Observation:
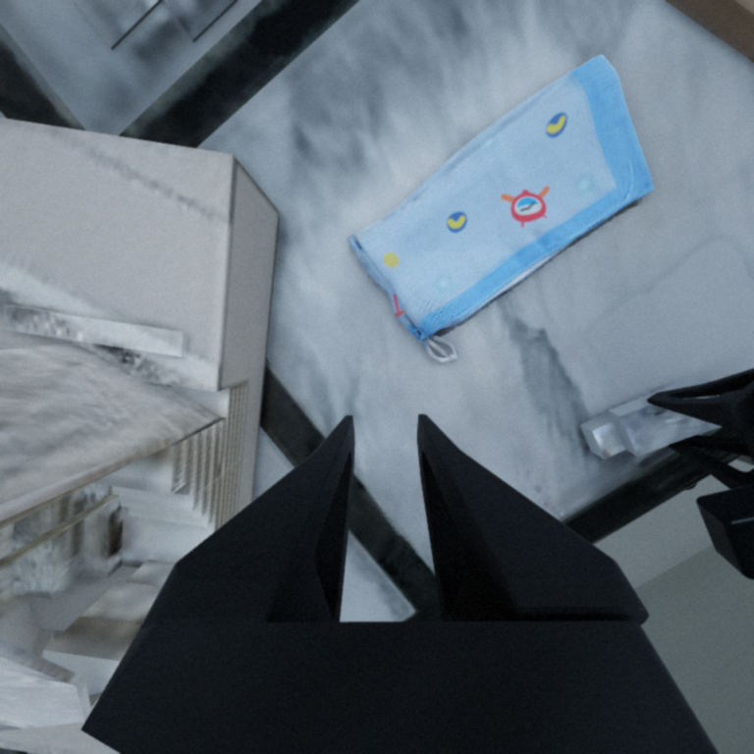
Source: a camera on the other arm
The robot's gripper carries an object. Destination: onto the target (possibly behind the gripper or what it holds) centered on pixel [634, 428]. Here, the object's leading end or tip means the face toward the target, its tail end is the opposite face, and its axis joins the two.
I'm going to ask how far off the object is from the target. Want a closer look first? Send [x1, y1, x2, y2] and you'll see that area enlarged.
[544, 280, 754, 490]
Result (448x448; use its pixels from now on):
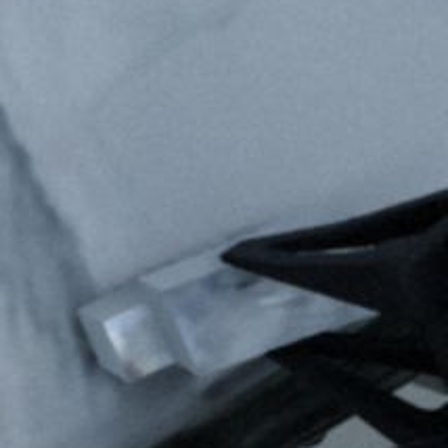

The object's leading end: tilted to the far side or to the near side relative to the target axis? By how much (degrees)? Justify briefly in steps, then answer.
Leading end at (241, 286)
10 mm back along its center line: (260, 293)
If it were straight, that would be at (263, 292)
The difference has a component of 2.0 px to the near side
At about 2.16 px/mm, that's 2.0 / 2.16 = 0.9 mm
Its tail end leans asin(0.9 / 10) = 5° that way, so its leading end points to the far side
Final answer: 5° to the far side

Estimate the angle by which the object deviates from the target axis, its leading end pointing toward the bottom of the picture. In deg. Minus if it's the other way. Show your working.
Leading end at (241, 286)
10 mm back along its center line: (260, 293)
If it were straight, that would be at (263, 292)
The difference has a component of 2.0 px toward the bottom of the picture
At about 2.29 px/mm, that's 2.0 / 2.29 = 0.9 mm
Its tail end leans asin(0.9 / 10) = 5° that way, so its leading end points toward the top of the picture
Final answer: -5

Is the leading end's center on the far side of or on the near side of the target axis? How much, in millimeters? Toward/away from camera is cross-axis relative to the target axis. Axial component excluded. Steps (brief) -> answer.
Leading end at (241, 286), target at (192, 316)
Gap along the axis ≈ 7.7 mm
Pushed straight on, it lands at (225, 282)
Its miss has a component of 14.8 px to the far side
Scale that way ≈ 2.02 px/mm
Offset = 14.8 / 2.02 = 7.3 mm
Final answer: 7.3 mm to the far side

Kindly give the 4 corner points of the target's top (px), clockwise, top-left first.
(102, 321), (258, 247), (284, 311), (129, 383)

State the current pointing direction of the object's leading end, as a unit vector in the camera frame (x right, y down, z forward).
[0.13, -0.20, 0.97]
